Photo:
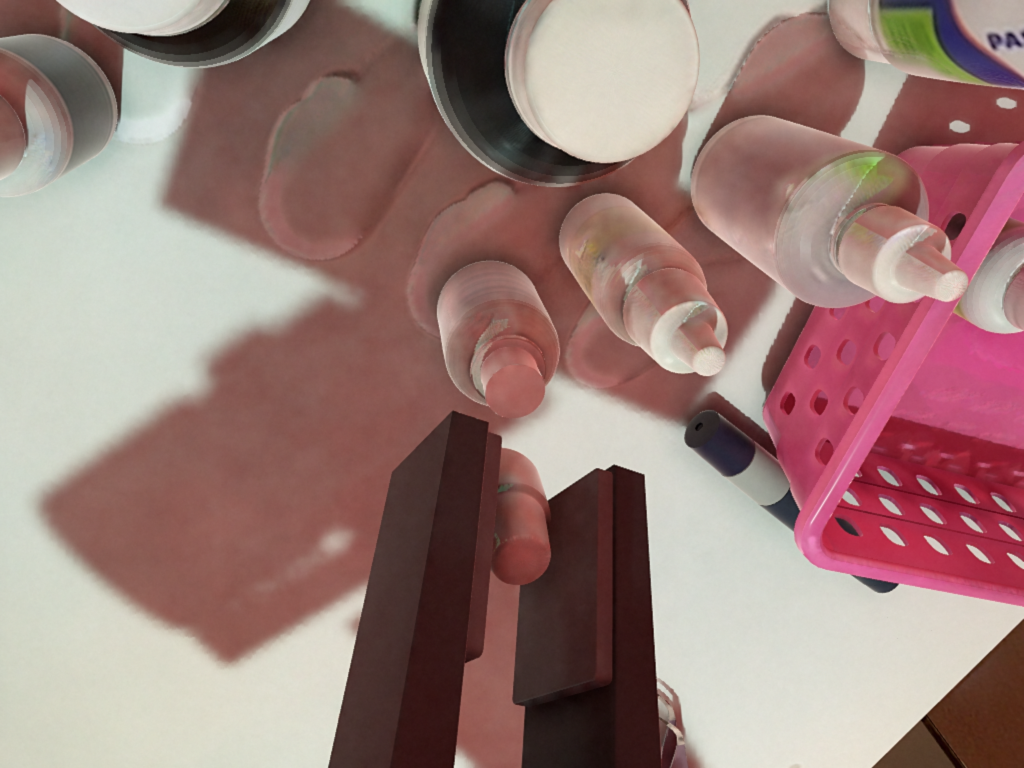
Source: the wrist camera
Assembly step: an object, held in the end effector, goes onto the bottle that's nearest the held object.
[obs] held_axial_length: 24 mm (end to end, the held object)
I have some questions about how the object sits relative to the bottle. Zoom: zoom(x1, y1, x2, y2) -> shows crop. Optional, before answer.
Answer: zoom(300, 250, 680, 630)
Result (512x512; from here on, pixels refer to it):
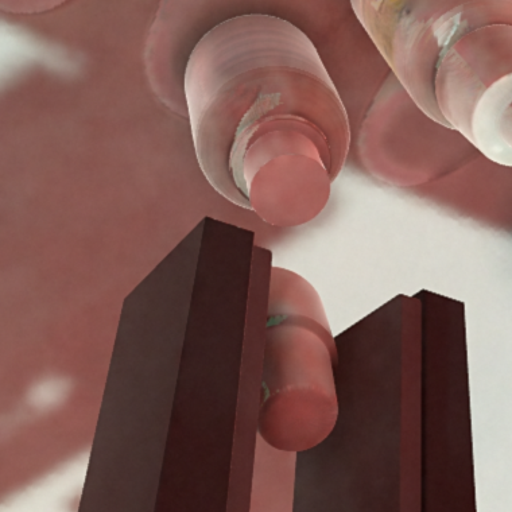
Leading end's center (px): x=257, y=325
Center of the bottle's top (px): x=290, y=191
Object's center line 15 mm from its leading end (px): x=281, y=381
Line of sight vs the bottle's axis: 29°
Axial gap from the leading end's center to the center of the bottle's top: 36 mm
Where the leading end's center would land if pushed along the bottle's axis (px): x=232, y=208

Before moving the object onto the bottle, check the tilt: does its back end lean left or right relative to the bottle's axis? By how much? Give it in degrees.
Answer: 6° right

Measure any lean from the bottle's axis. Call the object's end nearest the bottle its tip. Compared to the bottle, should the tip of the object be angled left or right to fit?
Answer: Right.

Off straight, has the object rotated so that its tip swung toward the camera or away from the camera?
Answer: Away from the camera

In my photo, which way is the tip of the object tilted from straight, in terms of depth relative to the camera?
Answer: Away from the camera

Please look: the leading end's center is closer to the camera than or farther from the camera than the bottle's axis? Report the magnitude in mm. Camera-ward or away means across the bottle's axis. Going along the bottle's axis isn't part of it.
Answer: 0 mm
